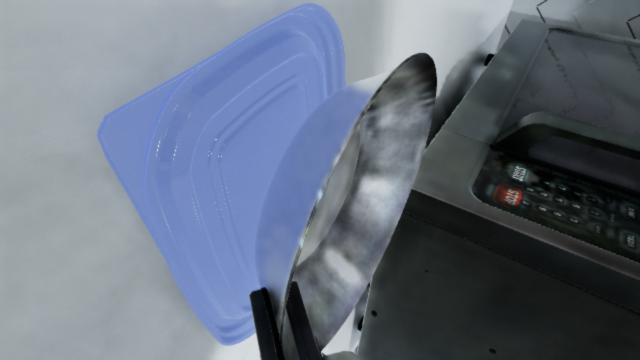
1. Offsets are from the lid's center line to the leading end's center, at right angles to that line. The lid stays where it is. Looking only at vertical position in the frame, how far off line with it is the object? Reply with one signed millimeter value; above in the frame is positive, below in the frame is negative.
+10.8 mm
